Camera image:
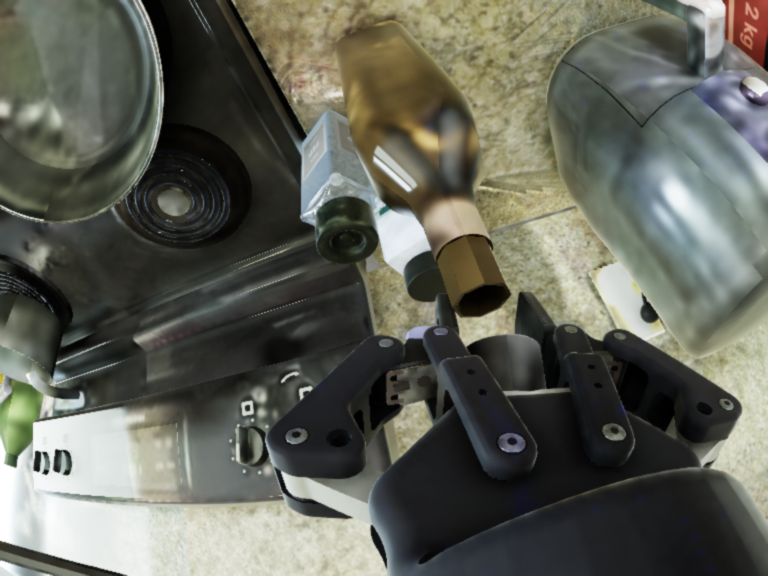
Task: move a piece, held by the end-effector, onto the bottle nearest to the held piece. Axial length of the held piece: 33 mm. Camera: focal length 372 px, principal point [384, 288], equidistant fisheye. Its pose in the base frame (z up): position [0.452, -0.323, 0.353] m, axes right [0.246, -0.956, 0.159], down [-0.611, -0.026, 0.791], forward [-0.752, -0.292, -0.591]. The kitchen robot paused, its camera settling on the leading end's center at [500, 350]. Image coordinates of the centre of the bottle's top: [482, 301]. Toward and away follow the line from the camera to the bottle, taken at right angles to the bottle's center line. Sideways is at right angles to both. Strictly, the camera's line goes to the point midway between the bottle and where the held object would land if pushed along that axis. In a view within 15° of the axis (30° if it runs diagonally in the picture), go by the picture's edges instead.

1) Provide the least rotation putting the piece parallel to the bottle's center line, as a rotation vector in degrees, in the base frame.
[10, 6, 0]
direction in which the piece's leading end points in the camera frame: [0.04, -0.83, 0.56]
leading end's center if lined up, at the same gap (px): [500, 350]

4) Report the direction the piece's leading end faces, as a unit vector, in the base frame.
[0.10, -0.18, -0.98]
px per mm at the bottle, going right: 2.4

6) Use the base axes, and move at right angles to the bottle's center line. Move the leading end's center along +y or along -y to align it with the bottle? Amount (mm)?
0.0 mm

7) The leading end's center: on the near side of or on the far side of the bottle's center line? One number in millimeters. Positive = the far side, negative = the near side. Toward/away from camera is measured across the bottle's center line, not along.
0.1

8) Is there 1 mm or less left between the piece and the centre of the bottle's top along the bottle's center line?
no

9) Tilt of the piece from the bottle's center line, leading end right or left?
right
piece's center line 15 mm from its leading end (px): [503, 388]

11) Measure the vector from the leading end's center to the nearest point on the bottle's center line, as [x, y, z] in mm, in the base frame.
[0.1, 0.0, 0.0]
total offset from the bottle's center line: 0.1 mm
